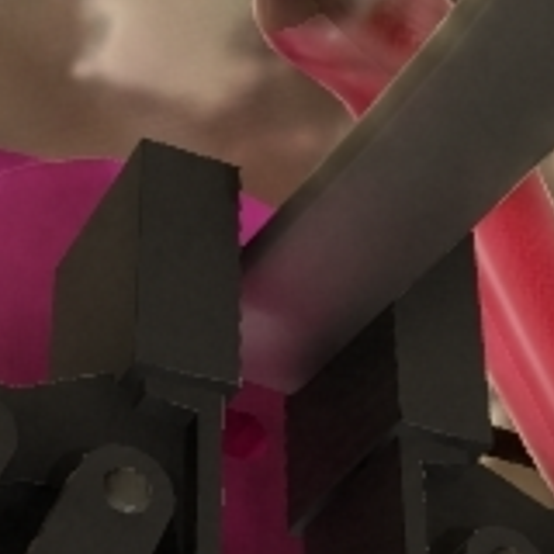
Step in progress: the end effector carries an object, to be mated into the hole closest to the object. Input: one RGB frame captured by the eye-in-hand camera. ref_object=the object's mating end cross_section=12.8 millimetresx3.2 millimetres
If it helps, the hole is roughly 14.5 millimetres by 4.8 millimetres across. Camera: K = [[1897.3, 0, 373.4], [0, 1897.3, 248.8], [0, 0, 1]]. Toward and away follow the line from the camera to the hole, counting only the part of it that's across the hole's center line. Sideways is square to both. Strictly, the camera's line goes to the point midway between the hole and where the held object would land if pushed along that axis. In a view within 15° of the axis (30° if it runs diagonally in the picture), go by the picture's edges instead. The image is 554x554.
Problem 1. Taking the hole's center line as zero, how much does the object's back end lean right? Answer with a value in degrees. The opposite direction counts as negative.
0
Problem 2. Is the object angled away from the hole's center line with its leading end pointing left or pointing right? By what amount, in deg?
0°
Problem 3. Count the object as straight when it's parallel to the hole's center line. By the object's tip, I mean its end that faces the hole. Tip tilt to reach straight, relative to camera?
7° toward the camera.
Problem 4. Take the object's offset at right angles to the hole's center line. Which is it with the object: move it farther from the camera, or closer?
Move it farther from the camera, 3.2 mm.
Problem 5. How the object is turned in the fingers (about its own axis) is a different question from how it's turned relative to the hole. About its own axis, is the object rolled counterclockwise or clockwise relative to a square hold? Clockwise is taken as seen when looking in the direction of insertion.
clockwise
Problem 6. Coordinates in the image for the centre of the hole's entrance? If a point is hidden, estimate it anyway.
[189, 420]
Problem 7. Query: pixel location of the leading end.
[234, 363]
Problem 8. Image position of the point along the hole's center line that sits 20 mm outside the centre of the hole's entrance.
[295, 287]
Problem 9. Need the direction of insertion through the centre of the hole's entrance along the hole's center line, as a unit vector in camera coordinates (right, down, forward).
[-0.47, 0.57, 0.67]
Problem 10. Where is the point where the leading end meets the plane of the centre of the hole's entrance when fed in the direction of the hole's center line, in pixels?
[170, 442]
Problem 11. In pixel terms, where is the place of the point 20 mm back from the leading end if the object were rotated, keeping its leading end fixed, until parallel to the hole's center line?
[352, 214]
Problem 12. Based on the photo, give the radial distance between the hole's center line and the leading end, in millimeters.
3.2 mm
